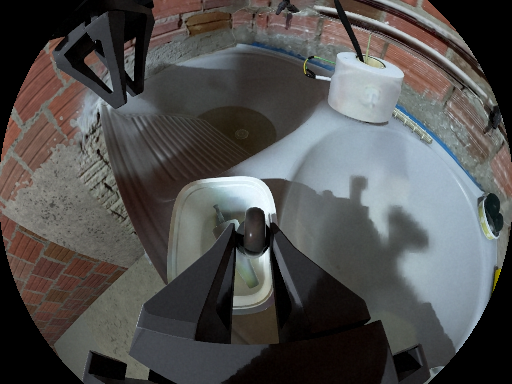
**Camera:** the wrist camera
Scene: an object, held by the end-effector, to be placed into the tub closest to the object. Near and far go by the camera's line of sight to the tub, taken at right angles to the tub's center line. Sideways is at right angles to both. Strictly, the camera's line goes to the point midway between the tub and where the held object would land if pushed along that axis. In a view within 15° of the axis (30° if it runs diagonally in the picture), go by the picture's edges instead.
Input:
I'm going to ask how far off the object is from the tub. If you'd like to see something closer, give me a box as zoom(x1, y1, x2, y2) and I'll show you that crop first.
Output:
zoom(130, 110, 400, 380)
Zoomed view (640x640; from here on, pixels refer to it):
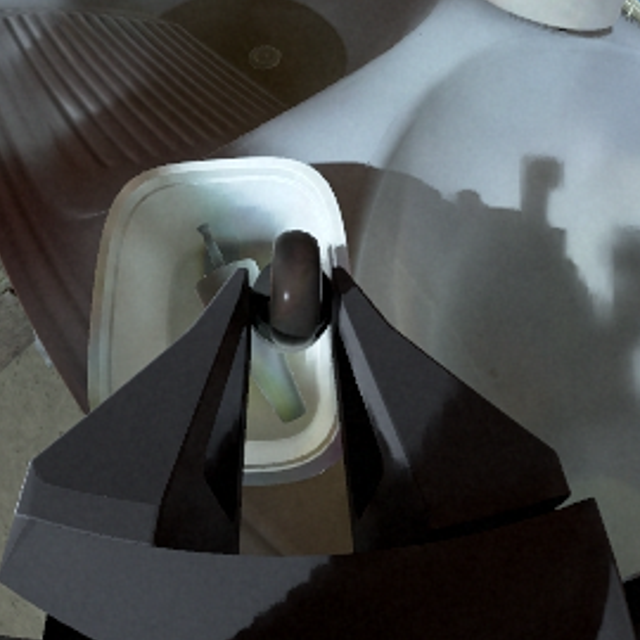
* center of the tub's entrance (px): (214, 307)
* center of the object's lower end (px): (288, 316)
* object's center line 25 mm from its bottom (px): (291, 301)
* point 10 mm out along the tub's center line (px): (208, 299)
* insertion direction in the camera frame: [0.02, 0.49, 0.87]
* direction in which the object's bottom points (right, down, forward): [-0.05, 0.43, 0.90]
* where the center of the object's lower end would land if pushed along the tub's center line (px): (289, 318)
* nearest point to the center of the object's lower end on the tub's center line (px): (212, 304)

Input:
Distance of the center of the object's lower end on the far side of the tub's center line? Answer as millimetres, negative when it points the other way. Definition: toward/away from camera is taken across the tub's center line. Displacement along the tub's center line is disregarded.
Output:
-15

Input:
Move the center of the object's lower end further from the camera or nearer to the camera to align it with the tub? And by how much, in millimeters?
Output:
15 mm further

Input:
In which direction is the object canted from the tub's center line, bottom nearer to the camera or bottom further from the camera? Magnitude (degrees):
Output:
6° further

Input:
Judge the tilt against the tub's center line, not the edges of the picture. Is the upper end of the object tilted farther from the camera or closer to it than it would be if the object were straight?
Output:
closer

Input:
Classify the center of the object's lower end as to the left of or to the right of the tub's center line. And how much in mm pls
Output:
20 mm right

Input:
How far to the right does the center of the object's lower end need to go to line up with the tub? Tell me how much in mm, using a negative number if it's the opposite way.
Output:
-20

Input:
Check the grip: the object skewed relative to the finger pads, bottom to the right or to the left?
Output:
left

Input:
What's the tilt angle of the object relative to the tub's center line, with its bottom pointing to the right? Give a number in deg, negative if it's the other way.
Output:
-1

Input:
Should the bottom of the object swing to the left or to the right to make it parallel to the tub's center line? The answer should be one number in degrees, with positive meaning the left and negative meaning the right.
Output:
-1
